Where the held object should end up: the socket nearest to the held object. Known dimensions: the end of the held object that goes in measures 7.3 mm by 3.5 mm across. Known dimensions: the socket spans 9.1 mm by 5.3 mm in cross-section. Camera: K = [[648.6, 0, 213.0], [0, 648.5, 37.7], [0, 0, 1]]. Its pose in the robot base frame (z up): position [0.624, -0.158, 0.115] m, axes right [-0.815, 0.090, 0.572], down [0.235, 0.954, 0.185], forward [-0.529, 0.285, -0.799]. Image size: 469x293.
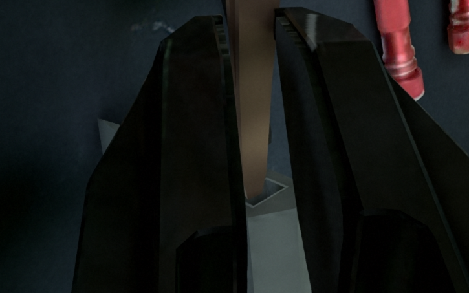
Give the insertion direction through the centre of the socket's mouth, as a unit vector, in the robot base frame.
[0.00, 1.00, 0.00]
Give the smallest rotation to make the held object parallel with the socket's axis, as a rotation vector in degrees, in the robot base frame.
[16, 0, -7]
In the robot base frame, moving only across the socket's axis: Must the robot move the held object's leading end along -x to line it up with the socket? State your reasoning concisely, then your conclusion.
Move right ≈ 1.7 mm, along [-0.81, 0.00, 0.59]
Move farther from the camera ≈ 2.2 mm, along [-0.59, 0.00, -0.81]
x: 1.7 × -0.81 + 2.2 × -0.59 = -2.7 mm
So: Yes
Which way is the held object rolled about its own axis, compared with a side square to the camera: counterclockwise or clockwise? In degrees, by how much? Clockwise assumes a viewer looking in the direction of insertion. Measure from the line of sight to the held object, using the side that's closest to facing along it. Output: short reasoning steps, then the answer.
Across its leading end, its midline runs from [243, 196] to [259, 189]
Square to the camera, that would run from [242, 192] to [261, 192]
So it's rolled about 31° counterclockwise
So: 31° counterclockwise
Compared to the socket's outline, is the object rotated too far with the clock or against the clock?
with
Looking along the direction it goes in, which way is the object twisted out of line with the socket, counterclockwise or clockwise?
It's twisted 15° clockwise out of line.
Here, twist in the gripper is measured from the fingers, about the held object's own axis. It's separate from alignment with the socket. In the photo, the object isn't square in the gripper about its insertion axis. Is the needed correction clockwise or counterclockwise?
Clockwise
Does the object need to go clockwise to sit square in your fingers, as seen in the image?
Yes
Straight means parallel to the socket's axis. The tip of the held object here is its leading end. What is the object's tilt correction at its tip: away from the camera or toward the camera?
The tip needs 17° toward the camera.
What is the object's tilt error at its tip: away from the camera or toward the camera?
The tip is off by 17° away from the camera.
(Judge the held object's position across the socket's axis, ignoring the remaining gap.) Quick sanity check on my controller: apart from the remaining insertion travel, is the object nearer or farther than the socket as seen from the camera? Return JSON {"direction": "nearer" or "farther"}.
{"direction": "nearer"}
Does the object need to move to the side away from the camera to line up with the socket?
Yes
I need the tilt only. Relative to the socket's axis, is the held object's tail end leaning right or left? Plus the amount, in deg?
4° right
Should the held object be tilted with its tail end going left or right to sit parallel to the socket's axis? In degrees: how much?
4° left
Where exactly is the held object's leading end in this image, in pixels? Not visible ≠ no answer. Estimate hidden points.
[251, 192]
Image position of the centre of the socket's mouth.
[260, 192]
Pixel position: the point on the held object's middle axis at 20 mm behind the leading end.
[251, 116]
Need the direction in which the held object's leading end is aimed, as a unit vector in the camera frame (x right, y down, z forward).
[0.03, 0.83, 0.56]
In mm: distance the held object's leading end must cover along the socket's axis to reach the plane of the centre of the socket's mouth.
1.3 mm
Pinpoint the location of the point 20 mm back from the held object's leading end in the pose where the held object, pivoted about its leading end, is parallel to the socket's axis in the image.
[244, 100]
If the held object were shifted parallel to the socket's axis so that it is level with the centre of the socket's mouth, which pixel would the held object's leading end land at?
[252, 198]
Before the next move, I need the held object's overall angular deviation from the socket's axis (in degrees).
18
